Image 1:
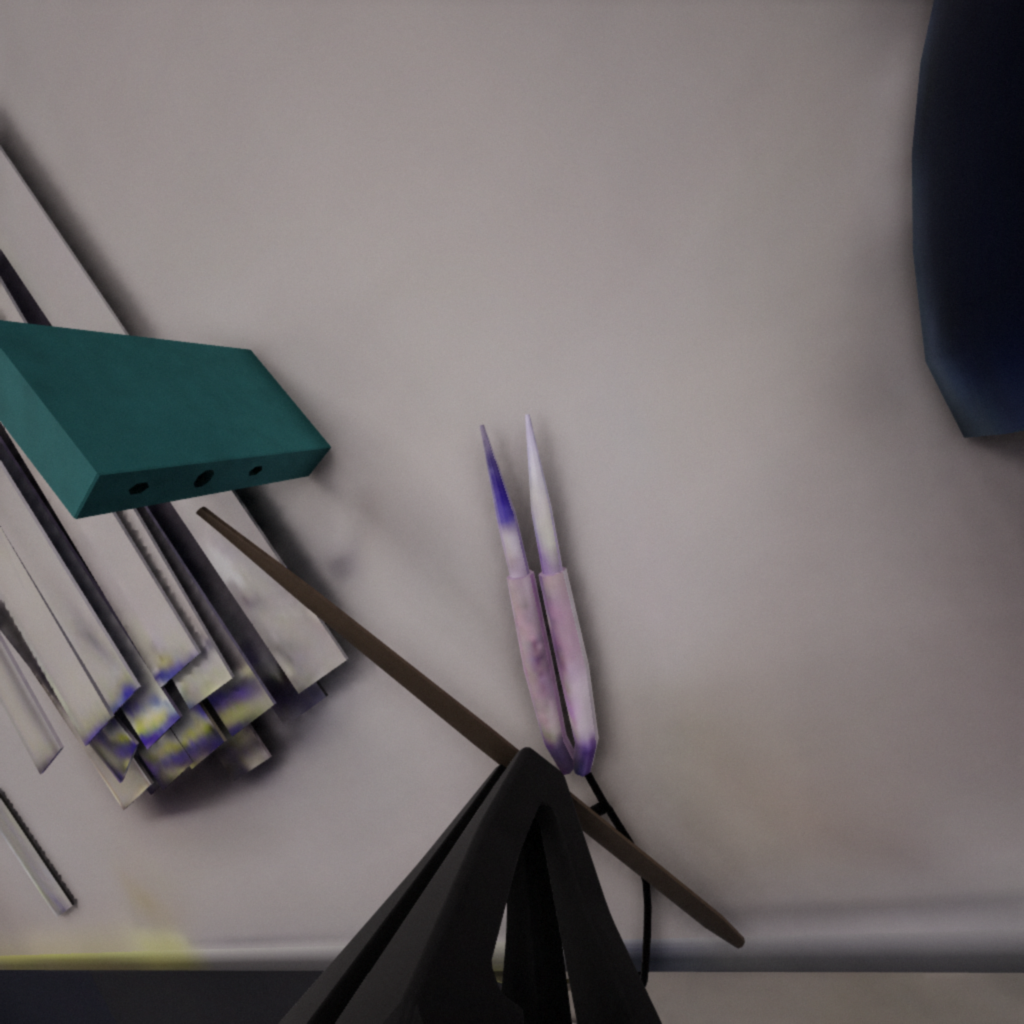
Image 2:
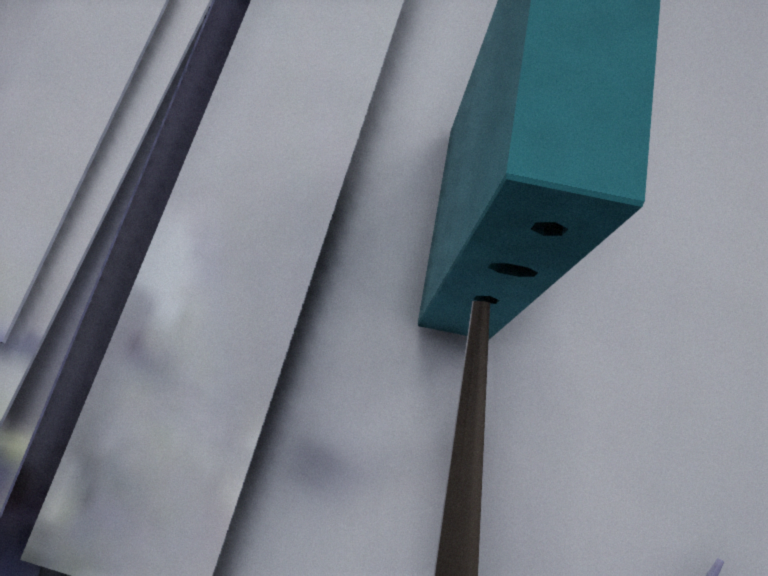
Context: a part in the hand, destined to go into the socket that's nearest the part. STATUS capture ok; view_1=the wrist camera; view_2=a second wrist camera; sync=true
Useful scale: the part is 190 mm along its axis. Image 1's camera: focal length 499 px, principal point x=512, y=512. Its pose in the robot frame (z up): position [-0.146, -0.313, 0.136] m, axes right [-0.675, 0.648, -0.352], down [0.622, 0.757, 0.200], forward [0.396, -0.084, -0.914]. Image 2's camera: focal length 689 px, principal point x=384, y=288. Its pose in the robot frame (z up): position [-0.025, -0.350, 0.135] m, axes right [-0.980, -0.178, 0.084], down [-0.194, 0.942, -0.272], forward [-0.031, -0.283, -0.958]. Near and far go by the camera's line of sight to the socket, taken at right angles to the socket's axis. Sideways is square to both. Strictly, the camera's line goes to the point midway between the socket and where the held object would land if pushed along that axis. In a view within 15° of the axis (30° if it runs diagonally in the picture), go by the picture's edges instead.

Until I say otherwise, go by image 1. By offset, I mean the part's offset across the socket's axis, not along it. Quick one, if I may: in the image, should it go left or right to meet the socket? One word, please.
right
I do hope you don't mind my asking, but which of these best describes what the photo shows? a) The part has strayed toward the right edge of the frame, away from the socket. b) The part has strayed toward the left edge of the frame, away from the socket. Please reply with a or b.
b
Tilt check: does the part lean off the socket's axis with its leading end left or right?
left
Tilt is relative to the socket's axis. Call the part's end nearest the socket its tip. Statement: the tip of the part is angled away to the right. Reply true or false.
false
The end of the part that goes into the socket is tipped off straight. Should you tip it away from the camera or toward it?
away
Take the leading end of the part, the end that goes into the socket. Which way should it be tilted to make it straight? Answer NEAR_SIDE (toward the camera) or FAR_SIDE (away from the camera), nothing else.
FAR_SIDE
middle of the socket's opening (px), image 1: x=204, y=478
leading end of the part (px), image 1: x=200, y=510
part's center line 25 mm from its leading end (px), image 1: x=277, y=571
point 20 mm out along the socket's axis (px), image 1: x=250, y=536
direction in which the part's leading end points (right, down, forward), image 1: [-0.76, -0.64, -0.07]
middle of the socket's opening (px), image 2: x=512, y=270
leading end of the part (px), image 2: x=481, y=301
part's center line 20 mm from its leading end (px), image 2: x=467, y=451
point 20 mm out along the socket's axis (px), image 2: x=494, y=409
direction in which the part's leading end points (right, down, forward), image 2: [0.10, -0.99, 0.08]
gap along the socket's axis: 6.5 mm
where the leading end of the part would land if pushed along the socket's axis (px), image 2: x=487, y=257
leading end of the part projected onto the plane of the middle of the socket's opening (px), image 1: x=185, y=491
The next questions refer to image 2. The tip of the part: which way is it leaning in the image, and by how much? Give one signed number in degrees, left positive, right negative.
2.7°
